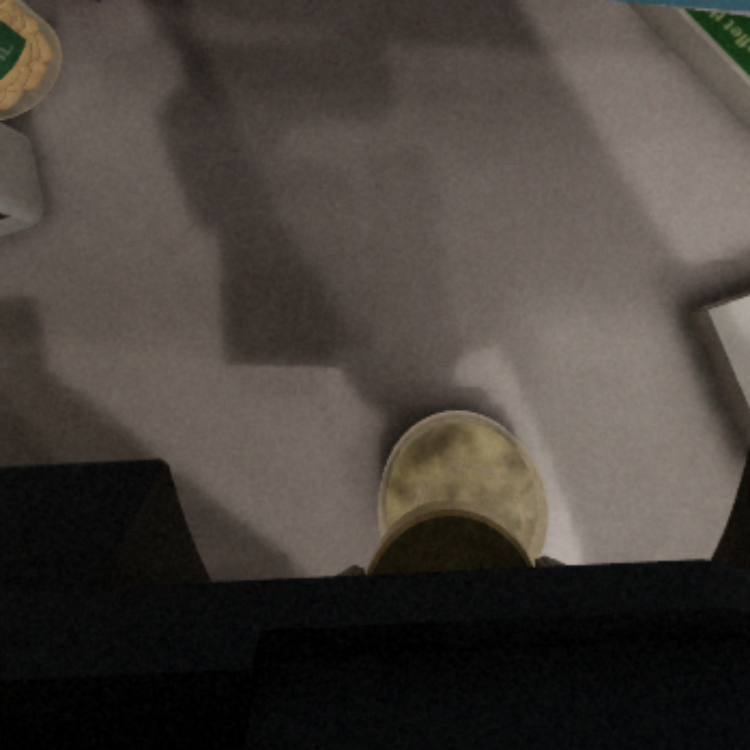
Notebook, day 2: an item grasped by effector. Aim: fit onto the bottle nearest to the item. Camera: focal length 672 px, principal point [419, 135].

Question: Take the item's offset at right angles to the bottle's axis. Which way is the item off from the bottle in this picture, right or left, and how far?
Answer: Left, 8 mm
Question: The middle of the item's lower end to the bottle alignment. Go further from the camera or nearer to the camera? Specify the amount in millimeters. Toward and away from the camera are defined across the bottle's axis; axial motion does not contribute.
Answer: Nearer, 5 mm
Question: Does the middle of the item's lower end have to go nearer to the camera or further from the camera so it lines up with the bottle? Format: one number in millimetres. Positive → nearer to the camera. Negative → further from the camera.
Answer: +5
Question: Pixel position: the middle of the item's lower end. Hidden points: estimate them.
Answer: [450, 597]
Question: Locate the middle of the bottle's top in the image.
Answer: [471, 533]
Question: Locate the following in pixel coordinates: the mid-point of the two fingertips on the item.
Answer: [445, 580]
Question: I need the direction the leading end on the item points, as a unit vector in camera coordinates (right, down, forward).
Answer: [0.01, 0.30, 0.95]
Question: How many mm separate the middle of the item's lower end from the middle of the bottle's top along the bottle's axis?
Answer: Hard to tell from nearly end-on: roughly 7 to 27 mm. A look from the side would settle it.
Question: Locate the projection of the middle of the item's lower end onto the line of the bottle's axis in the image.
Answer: [479, 560]
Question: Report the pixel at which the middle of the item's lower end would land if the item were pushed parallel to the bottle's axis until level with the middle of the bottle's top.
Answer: [445, 564]
